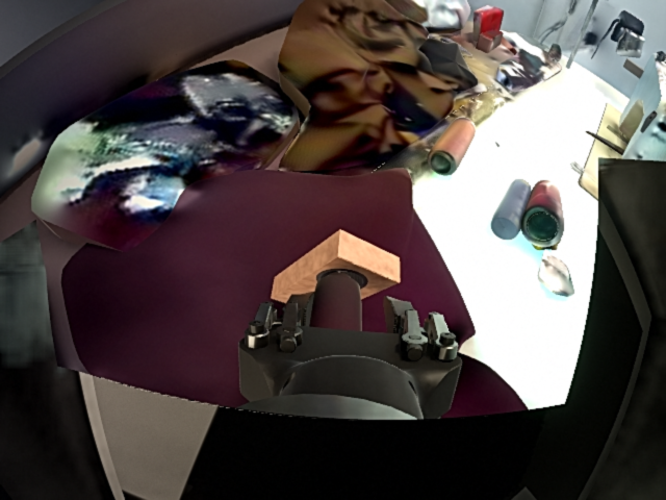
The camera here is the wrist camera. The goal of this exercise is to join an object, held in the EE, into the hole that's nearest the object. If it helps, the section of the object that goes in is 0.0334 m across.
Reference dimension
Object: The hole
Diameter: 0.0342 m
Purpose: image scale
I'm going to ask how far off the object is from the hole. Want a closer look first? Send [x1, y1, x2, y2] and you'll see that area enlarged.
[260, 230, 390, 360]
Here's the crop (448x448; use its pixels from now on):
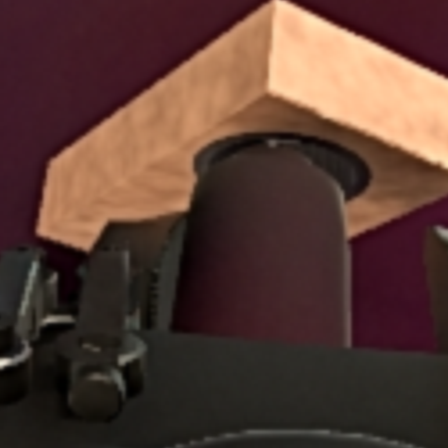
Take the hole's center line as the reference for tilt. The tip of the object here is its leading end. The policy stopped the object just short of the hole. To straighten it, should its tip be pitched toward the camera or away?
Its tip should be pitched toward the camera.
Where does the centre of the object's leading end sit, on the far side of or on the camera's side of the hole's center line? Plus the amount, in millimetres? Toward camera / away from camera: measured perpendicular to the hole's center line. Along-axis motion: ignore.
camera's side, 15.9 mm
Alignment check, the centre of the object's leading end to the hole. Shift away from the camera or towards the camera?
away
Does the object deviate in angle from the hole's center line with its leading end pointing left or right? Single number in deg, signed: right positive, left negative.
0
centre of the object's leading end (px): (271, 168)
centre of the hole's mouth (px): (281, 173)
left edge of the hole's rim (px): (207, 167)
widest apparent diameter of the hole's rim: 149 px
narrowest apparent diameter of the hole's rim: 64 px
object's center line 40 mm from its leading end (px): (257, 328)
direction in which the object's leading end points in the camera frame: [0.08, -0.72, 0.69]
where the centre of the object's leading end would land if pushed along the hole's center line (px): (273, 141)
